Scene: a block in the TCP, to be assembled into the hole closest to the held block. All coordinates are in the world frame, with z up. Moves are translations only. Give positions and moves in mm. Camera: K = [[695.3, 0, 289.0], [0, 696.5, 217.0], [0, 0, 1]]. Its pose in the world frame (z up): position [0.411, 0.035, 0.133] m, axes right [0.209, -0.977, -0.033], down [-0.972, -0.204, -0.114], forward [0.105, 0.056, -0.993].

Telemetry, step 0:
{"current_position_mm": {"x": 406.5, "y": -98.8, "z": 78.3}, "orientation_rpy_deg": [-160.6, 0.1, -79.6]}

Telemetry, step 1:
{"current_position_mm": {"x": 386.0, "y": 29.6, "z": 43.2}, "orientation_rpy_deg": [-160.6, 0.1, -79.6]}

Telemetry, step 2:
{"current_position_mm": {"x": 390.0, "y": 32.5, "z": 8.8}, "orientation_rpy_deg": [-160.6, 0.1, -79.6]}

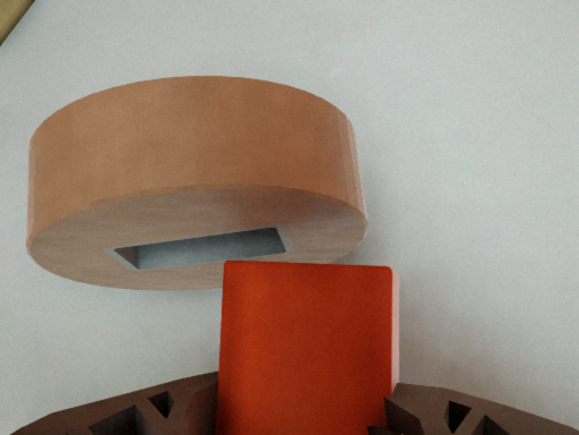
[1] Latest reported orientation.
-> [-160.6, 0.1, -79.6]

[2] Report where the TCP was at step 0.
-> {"x": 406.5, "y": -98.8, "z": 78.3}
